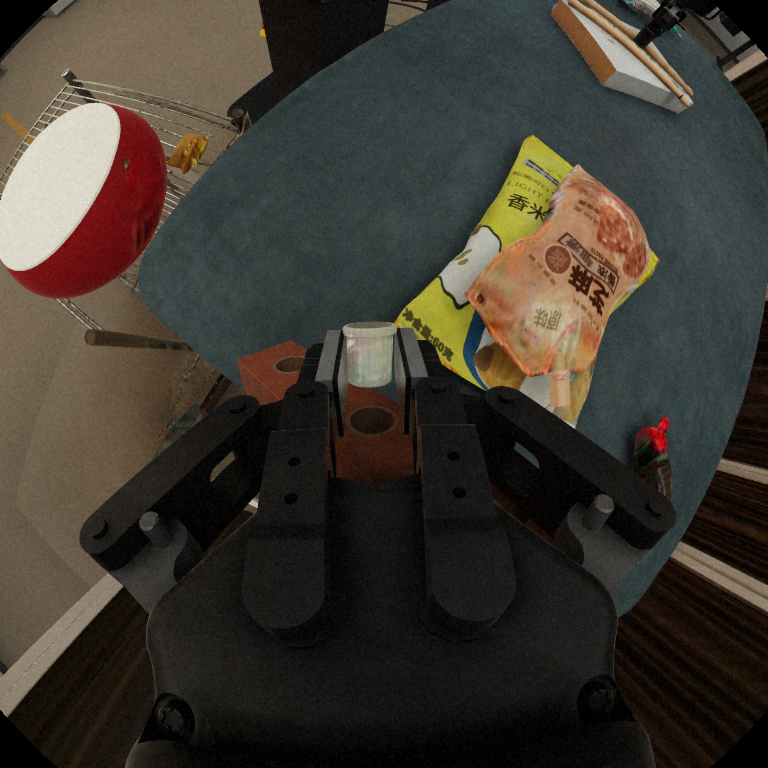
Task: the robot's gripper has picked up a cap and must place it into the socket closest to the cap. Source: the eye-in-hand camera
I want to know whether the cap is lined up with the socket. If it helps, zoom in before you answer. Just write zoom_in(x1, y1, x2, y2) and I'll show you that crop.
zoom_in(290, 320, 460, 490)
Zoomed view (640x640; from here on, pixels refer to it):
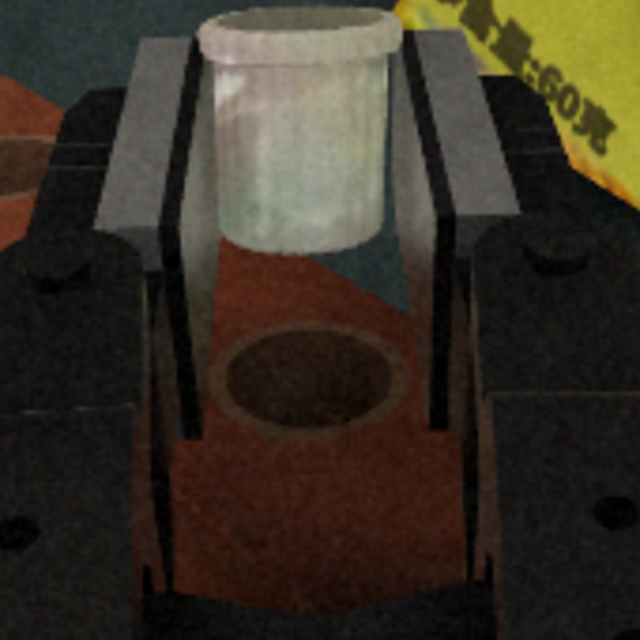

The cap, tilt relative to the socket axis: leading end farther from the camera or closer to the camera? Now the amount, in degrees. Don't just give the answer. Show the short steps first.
If it were straight, the cap would be seen about 59° from end-on
It's seen about 73° from end-on
Its tail end leans 73 - 59 = 14° farther from the camera, so its leading end points closer to the camera
Final answer: closer, 14°
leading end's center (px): (301, 236)
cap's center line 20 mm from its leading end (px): (294, 41)
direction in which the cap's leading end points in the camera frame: [0.02, 0.95, 0.30]
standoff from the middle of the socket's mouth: 17.5 mm
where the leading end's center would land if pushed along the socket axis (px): (307, 375)
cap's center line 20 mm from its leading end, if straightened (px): (293, 53)
